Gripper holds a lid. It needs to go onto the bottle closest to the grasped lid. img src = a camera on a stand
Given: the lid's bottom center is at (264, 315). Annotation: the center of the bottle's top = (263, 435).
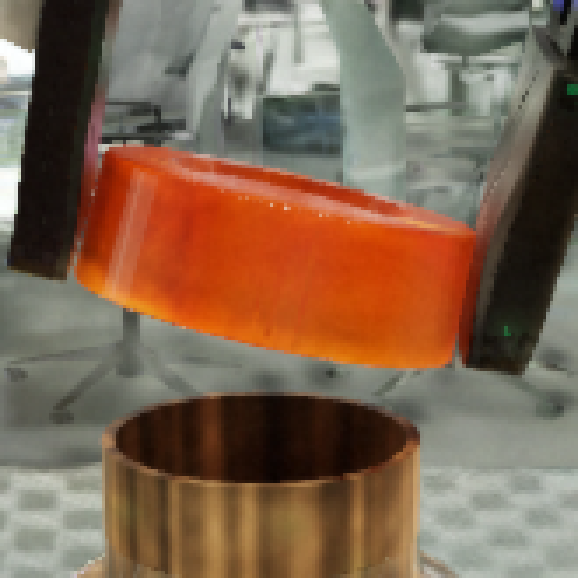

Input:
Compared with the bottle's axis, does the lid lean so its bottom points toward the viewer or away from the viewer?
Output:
Toward
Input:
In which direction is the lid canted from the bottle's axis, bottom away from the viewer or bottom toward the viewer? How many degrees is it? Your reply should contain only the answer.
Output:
5° toward
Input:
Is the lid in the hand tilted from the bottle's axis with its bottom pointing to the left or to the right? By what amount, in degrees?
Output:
13° left
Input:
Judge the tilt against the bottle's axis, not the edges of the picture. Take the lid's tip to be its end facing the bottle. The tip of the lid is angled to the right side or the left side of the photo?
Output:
It is angled to the left side.
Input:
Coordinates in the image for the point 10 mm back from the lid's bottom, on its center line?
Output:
(283, 231)
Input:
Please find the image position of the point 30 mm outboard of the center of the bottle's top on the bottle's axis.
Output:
(262, 181)
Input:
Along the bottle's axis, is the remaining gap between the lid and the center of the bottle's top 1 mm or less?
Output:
No
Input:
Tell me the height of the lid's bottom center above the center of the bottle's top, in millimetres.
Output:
14.3
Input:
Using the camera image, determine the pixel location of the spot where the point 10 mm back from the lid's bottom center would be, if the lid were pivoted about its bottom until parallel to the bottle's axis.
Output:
(263, 230)
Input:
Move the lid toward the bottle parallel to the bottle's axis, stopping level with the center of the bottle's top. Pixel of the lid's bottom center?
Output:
(264, 434)
